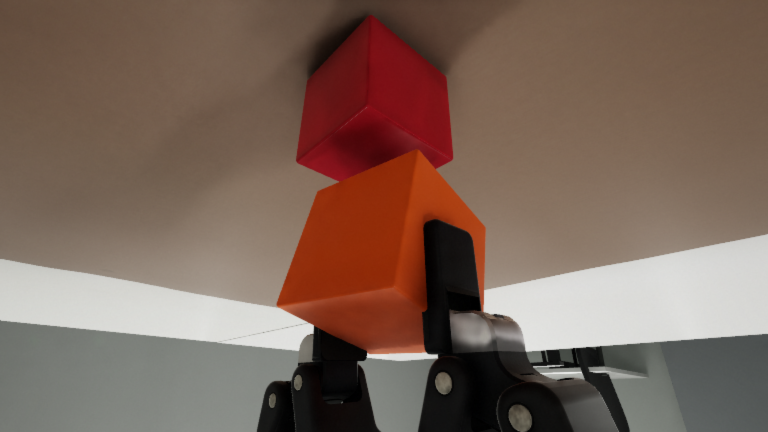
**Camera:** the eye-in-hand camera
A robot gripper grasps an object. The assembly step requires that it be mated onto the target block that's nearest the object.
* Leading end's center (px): (401, 208)
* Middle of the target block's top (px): (373, 162)
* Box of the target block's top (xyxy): [293, 104, 455, 200]
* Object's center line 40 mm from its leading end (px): (383, 302)
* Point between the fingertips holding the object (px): (386, 239)
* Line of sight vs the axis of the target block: 56°
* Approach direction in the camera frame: [0.01, -0.90, 0.44]
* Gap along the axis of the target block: 21.5 mm
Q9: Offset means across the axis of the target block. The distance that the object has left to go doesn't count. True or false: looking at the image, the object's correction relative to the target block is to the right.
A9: False
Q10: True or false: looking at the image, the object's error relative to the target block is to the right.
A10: True
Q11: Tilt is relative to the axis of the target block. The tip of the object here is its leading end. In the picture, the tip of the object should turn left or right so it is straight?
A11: left
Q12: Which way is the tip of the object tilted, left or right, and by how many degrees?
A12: Right, 10 degrees
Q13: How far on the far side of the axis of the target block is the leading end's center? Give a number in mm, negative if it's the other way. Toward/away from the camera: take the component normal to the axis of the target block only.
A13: 1.0
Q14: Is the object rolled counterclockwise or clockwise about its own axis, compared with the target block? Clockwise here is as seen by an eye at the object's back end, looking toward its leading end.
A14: Clockwise
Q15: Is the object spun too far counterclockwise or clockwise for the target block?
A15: Clockwise
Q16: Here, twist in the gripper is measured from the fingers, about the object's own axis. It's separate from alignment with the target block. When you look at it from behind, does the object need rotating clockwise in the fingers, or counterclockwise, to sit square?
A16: counterclockwise
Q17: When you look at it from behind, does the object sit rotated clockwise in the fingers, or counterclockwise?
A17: clockwise
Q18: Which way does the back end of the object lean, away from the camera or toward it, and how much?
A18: Toward the camera, 9 degrees.
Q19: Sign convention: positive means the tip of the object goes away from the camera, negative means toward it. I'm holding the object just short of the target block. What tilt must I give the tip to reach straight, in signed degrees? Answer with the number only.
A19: -9
